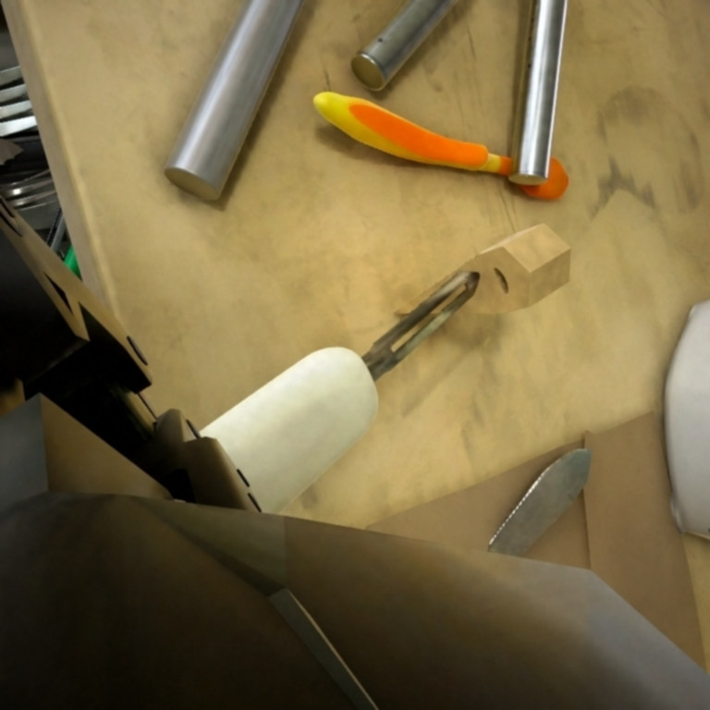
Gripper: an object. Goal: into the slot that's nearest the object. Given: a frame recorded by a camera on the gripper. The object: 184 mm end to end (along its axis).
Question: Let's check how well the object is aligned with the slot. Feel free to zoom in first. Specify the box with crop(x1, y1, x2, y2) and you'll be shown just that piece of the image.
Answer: crop(390, 190, 530, 330)
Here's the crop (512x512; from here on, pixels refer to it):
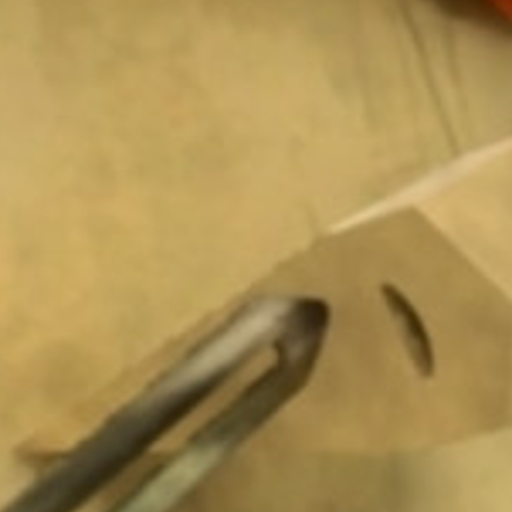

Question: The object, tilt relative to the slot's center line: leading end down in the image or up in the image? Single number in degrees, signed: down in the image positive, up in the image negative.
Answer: -6

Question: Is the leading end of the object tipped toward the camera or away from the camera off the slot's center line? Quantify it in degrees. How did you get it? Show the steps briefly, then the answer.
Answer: If it were straight, the object would be seen about 47° from end-on
It's seen about 41° from end-on
Its back end leans 47 - 41 = 6° toward the camera, so its leading end points away from the camera
Final answer: 6° away

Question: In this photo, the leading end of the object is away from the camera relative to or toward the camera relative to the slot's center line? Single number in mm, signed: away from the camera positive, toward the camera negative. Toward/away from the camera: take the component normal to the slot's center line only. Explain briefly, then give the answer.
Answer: Leading end at (326, 306), slot at (412, 331)
Gap along the axis ≈ 6.9 mm
Pushed straight in, it lands at (372, 280)
Its miss has a component of 8.9 px away from the camera
Scale that way ≈ 7.38 px/mm
Offset = 8.9 / 7.38 = 1.2 mm
Final answer: 1.2

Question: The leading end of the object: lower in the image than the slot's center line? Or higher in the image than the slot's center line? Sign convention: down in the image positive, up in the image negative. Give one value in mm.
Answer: -6.2

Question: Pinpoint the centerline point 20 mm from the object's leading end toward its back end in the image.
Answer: (211, 399)

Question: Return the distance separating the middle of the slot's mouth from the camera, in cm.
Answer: 26.0 cm

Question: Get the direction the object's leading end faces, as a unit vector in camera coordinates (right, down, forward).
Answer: [0.63, -0.49, 0.60]

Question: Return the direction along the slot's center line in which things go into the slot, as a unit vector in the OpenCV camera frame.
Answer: [0.74, -0.43, 0.52]

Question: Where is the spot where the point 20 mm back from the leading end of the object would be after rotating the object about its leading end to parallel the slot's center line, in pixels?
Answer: (185, 387)
